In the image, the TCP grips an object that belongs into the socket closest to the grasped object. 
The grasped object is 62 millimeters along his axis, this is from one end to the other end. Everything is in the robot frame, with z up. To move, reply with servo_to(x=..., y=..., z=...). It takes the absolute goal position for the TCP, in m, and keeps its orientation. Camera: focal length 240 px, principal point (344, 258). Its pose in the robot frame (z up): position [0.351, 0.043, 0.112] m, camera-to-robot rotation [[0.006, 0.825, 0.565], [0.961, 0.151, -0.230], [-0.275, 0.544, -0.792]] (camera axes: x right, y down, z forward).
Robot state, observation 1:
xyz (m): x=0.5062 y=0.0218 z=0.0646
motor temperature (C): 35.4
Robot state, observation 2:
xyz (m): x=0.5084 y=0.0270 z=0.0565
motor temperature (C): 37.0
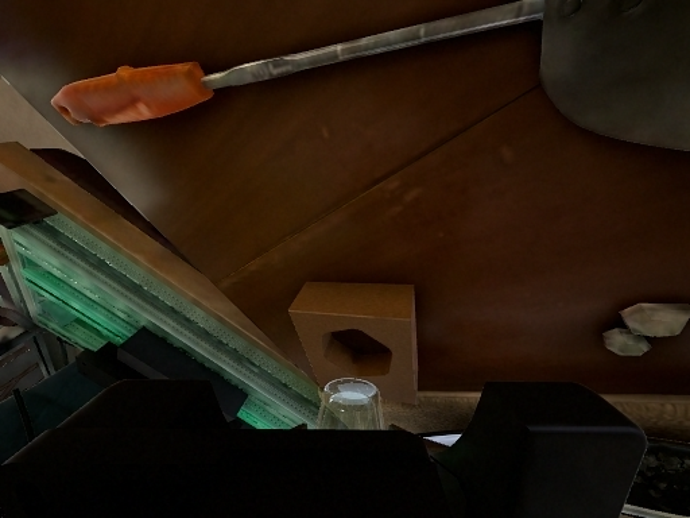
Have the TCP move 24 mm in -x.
servo_to(x=0.4844, y=0.0270, z=0.0565)
